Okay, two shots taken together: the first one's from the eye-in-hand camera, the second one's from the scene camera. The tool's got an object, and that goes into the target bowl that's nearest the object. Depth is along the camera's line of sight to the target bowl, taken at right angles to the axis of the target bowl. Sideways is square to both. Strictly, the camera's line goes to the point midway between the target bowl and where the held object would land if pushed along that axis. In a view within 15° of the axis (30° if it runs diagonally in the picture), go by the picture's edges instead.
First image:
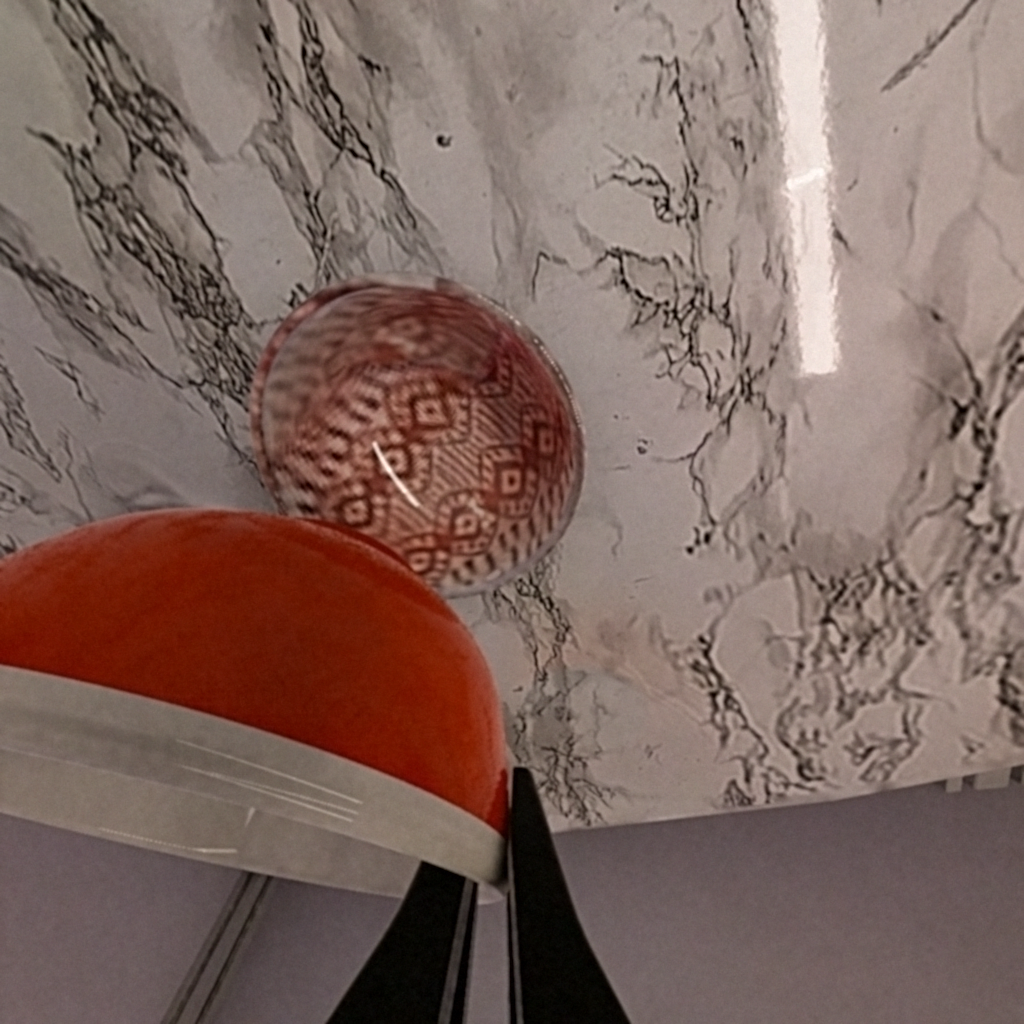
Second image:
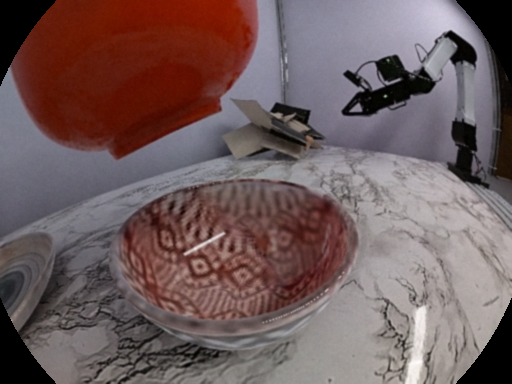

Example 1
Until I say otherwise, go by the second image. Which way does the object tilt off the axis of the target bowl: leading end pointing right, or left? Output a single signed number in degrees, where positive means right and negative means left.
16

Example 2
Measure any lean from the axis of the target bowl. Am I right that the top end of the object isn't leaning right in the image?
Yes

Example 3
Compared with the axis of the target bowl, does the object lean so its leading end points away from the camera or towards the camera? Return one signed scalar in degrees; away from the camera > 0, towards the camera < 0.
1
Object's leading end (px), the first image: (339, 582)
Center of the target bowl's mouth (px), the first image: (415, 466)
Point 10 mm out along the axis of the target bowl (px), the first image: (406, 476)
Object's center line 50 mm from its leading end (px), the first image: (233, 776)
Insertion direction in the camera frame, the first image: [0.08, -0.45, 0.89]
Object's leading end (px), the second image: (168, 134)
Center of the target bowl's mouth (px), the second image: (229, 214)
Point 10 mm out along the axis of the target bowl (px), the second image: (226, 195)
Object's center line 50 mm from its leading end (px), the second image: (135, 42)
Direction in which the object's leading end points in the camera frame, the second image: [0.31, 0.85, 0.43]
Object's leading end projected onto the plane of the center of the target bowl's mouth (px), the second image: (181, 215)
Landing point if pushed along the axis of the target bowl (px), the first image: (387, 517)

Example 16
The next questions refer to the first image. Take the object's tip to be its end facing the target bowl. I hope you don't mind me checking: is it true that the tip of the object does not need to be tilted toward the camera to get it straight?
Yes

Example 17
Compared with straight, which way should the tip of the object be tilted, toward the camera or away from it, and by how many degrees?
Away from the camera, 14°
